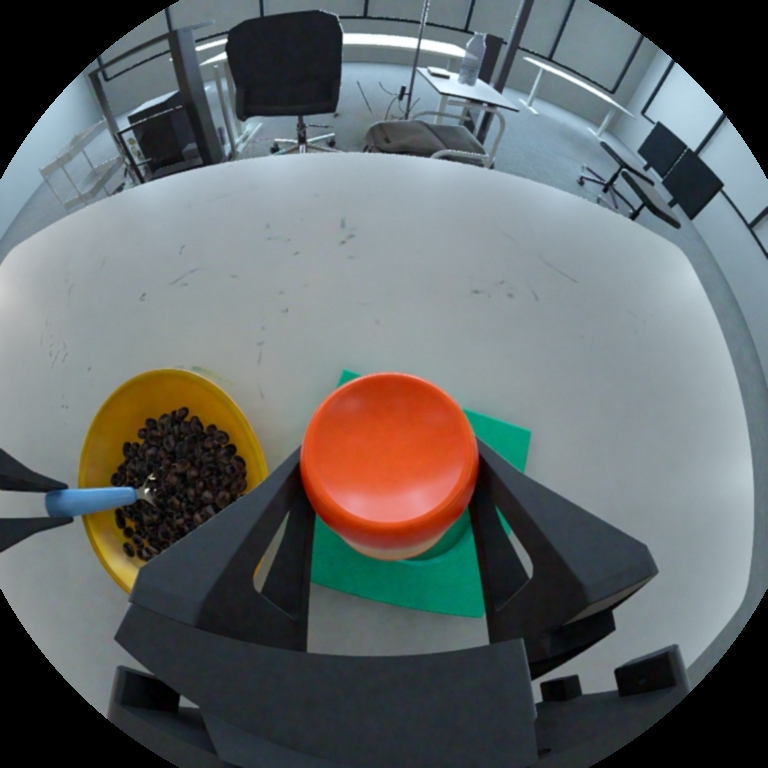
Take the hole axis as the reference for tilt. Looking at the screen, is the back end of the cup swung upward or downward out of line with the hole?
upward

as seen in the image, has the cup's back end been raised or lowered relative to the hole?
it's been raised.

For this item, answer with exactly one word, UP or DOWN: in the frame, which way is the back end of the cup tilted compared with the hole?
UP

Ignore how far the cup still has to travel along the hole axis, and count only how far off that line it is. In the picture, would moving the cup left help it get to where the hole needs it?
No

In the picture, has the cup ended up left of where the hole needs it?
Yes

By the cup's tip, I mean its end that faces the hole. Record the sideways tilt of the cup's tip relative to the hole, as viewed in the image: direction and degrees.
Right, 7.3°

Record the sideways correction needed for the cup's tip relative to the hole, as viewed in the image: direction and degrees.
Left, 7.3°

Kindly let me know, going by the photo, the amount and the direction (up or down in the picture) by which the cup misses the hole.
Up, 7.8 mm
